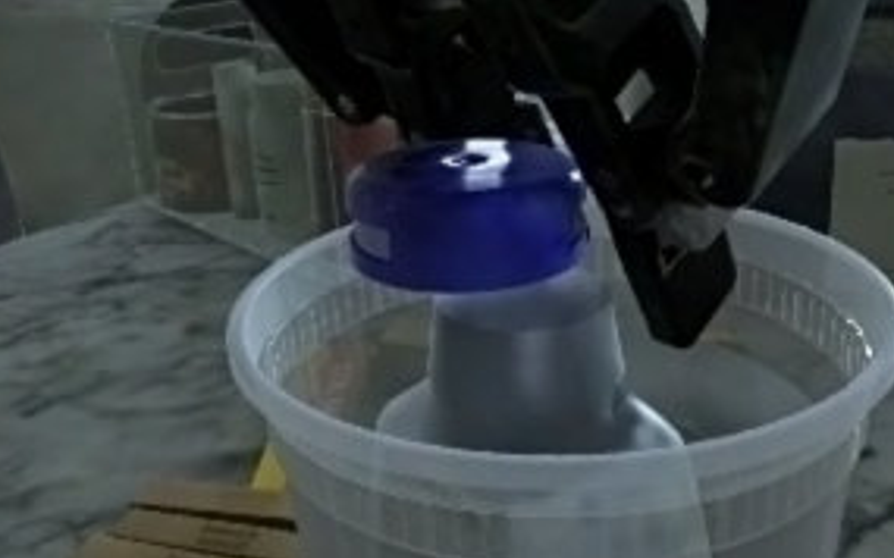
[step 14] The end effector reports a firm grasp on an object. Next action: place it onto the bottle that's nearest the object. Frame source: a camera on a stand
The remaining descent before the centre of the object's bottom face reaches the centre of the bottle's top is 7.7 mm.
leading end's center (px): (468, 250)
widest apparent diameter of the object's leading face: 236 px
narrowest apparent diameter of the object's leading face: 80 px
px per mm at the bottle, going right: 5.8
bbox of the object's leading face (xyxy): [351, 213, 587, 294]
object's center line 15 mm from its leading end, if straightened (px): (464, 165)
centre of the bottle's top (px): (522, 293)

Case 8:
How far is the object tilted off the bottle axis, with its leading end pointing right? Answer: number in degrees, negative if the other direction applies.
0
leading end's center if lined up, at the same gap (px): (520, 251)
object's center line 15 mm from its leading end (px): (464, 164)

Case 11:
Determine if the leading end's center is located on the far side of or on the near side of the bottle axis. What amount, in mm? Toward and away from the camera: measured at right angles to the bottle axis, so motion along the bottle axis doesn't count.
far side, 1.8 mm
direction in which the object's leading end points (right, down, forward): [0.04, 0.94, 0.33]

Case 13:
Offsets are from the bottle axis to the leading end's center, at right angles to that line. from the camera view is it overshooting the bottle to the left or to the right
to the left

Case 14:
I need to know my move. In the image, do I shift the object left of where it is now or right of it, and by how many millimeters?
Right of it, 8.8 mm
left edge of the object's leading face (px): (351, 254)
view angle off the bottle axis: 67°
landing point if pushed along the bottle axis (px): (471, 291)
